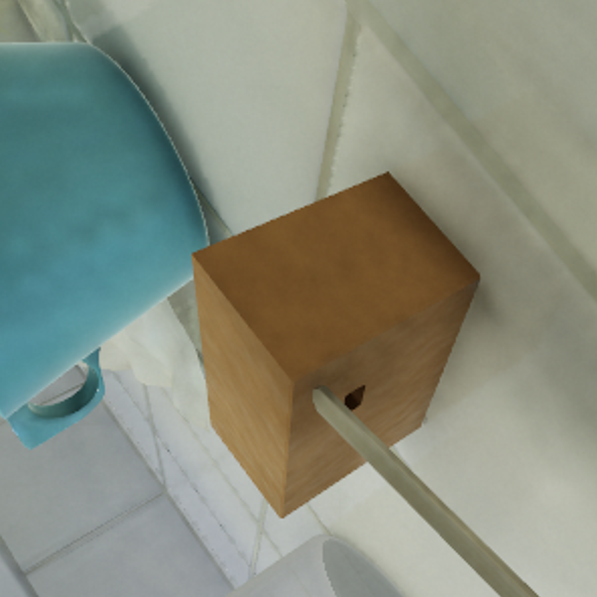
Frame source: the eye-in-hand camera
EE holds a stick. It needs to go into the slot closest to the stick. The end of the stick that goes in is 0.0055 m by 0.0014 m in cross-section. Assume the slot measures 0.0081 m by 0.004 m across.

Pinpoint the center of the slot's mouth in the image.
(353, 400)
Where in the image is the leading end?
(316, 393)
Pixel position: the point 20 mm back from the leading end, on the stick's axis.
(405, 482)
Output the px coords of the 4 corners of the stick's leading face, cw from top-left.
(313, 383), (320, 379), (319, 403), (312, 407)
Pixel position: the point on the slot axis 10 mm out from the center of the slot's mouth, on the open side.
(390, 446)
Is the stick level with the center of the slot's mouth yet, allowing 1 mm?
yes
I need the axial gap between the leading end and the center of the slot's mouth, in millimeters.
1
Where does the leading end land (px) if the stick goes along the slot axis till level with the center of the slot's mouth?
(313, 389)
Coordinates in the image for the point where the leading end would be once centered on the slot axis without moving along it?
(356, 403)
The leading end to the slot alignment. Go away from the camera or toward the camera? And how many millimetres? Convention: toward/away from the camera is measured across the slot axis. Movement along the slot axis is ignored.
15 mm away
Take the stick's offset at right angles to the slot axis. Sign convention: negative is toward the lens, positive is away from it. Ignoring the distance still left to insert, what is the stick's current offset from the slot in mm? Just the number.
-15
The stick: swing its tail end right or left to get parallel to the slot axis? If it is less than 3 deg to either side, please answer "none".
left
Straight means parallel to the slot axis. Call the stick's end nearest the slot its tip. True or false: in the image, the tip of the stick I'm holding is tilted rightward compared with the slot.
False
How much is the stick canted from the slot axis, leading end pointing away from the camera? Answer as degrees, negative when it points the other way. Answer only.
12
